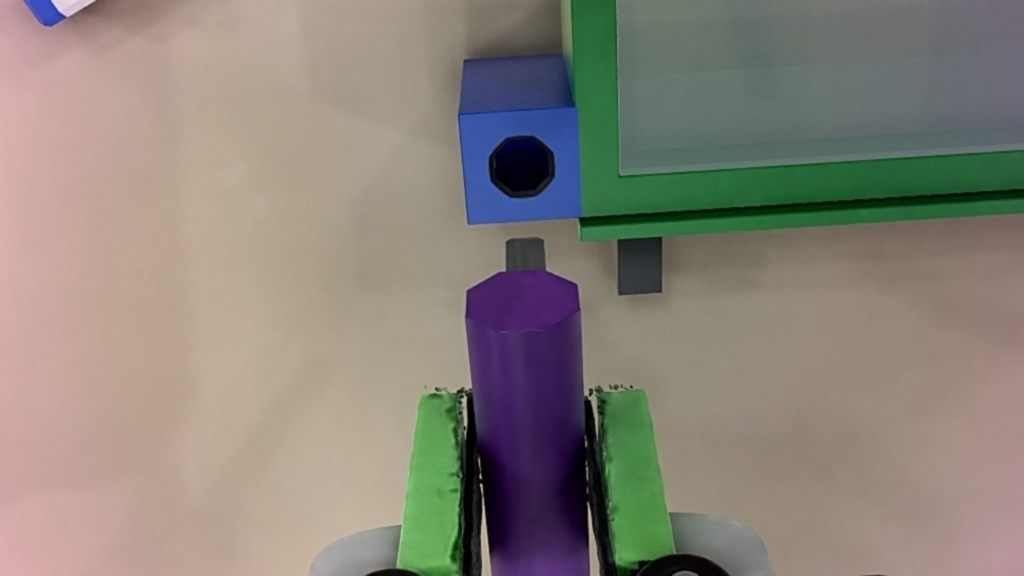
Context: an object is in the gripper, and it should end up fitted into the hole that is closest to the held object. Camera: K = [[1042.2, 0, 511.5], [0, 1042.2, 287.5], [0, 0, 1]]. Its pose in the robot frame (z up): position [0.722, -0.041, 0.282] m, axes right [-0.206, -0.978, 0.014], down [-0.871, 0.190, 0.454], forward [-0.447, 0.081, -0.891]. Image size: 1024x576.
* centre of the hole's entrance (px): [521, 167]
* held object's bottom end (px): [525, 250]
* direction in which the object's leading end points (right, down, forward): [-0.01, -0.52, 0.86]
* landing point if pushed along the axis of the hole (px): [521, 188]
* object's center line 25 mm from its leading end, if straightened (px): [528, 306]
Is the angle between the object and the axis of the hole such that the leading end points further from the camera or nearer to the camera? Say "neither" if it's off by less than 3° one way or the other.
nearer
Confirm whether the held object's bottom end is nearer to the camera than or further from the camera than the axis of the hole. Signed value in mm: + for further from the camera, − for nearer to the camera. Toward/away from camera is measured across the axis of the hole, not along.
5.3
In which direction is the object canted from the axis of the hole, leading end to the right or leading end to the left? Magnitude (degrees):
0°
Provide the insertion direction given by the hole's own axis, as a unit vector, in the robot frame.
[0.00, 0.00, -1.00]
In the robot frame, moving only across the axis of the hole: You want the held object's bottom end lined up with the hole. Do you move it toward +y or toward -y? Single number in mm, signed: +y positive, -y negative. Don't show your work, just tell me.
-1.2
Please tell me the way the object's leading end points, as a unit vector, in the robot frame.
[0.07, -0.02, -1.00]
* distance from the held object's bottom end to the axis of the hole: 5.3 mm
